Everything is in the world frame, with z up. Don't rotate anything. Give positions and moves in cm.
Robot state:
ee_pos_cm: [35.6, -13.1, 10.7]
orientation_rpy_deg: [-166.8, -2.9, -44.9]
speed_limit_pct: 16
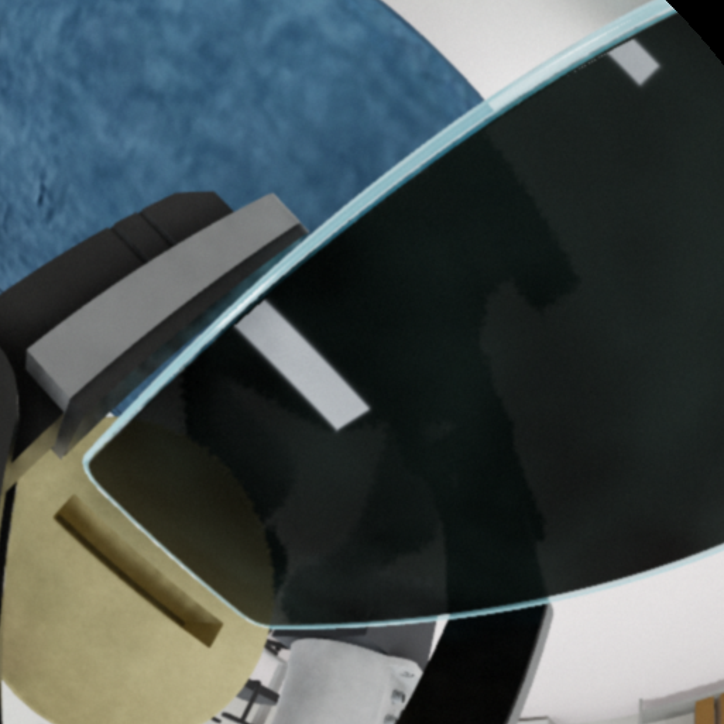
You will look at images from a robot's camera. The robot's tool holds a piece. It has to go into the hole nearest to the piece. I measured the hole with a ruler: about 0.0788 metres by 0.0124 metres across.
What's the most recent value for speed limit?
16%
